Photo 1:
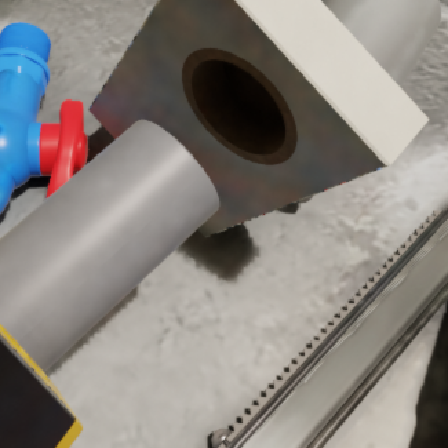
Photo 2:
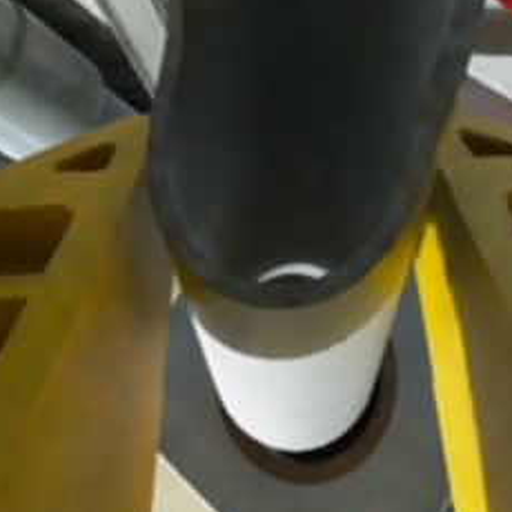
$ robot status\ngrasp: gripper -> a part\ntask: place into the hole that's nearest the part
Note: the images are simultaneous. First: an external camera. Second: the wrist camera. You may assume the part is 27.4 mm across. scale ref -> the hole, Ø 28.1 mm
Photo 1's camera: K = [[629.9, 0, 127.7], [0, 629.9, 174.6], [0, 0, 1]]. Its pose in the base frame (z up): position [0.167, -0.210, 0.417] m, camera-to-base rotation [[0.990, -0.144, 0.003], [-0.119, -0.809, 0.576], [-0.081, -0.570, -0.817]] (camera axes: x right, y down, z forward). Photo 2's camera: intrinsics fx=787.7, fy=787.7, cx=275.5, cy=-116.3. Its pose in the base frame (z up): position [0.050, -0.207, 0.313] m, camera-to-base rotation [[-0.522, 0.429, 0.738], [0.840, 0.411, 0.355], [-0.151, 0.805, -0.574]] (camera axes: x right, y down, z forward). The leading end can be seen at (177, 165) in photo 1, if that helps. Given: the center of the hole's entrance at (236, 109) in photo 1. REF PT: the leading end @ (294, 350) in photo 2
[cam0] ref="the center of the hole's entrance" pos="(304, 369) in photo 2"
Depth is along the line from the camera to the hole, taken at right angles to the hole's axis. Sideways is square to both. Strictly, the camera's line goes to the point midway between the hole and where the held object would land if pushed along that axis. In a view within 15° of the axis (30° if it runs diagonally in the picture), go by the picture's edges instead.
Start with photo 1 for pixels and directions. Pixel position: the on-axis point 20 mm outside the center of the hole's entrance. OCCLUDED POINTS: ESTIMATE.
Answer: (182, 160)
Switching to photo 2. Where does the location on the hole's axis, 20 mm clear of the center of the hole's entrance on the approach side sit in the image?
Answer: (291, 357)
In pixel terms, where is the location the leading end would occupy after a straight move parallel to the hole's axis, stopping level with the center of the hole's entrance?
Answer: (307, 364)
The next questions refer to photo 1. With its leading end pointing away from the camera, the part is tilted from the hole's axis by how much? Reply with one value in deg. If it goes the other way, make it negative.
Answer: -9
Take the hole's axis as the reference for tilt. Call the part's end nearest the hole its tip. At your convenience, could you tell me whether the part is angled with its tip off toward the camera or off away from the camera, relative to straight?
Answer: Toward
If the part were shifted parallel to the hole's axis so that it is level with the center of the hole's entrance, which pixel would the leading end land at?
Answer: (234, 110)
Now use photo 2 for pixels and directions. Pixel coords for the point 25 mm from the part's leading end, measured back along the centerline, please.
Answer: (293, 305)
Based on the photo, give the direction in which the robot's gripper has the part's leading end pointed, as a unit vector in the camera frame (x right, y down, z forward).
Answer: [0.02, 0.69, 0.73]
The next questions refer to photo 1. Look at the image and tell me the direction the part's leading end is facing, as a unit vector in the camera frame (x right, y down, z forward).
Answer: [0.73, -0.64, 0.22]
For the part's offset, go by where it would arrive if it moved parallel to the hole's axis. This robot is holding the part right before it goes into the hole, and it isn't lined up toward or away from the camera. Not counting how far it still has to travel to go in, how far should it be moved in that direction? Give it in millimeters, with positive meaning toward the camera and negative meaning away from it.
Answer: +1.0 mm
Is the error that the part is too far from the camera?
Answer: Yes
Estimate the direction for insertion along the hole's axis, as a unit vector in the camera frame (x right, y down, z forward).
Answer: [0.68, -0.63, 0.37]
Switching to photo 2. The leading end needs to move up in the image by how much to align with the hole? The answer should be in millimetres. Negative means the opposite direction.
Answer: -0.9
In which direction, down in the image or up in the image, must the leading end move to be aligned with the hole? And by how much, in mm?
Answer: 0.9 mm down
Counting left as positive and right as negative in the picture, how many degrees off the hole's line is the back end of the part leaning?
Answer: -7°
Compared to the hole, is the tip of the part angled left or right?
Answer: Left.
